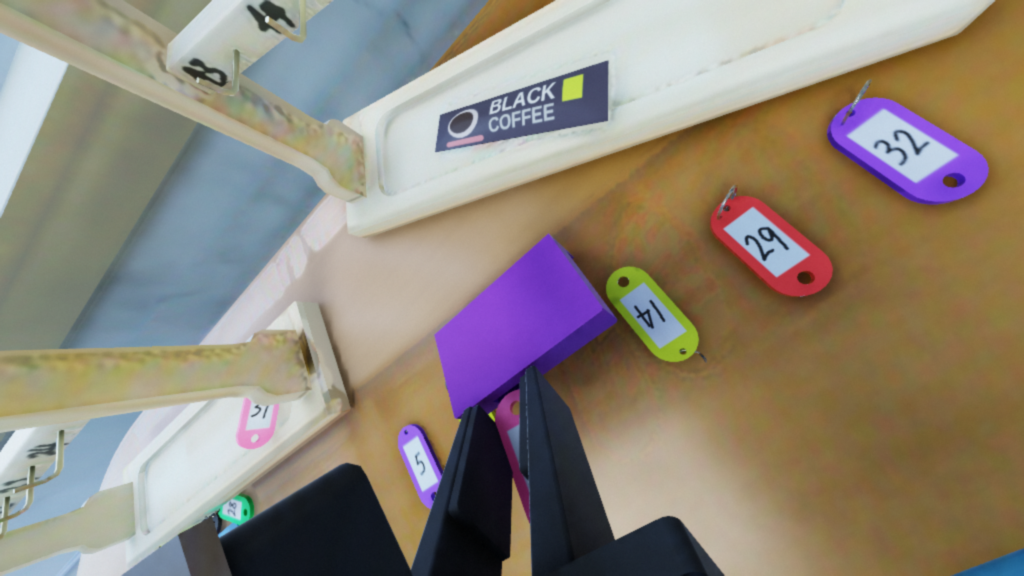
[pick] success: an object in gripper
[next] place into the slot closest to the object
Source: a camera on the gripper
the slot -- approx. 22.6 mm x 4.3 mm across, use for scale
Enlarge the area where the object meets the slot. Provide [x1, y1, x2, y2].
[440, 340, 550, 450]
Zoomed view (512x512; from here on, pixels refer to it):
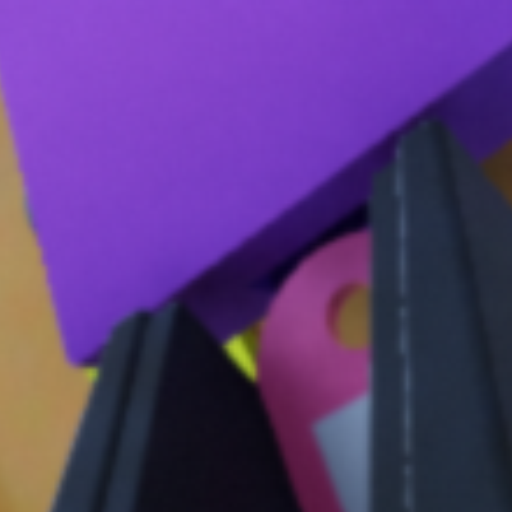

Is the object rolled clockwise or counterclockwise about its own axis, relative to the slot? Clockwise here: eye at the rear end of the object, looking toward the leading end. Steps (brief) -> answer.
Across its leading end, its midline runs from (280, 277) to (385, 217)
Matched to the slot, that would run from (289, 279) to (377, 215)
So it's rolled about 16° clockwise
=> clockwise

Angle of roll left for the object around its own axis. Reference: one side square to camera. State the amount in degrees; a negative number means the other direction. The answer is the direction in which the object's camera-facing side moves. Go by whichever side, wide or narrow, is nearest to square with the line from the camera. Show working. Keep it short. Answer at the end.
Across its leading end, its midline runs from (280, 277) to (385, 217)
Square to the camera, that would run from (276, 273) to (388, 222)
So it's rolled about 14° left
=> 14

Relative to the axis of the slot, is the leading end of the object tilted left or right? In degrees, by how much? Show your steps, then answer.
Leading end at (332, 247)
10 mm back along its center line: (378, 358)
If it were straight, that would be at (375, 358)
The difference has a component of 2.5 px right
At about 12.24 px/mm, that's 2.5 / 12.24 = 0.2 mm
Its rear end leans asin(0.2 / 10) = 1° that way, so its leading end points left
=> left, 1°
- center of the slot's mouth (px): (351, 224)
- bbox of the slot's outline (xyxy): [245, 151, 460, 292]
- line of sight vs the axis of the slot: 68°
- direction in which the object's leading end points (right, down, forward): [-0.38, -0.71, 0.60]
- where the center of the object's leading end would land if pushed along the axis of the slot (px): (326, 230)
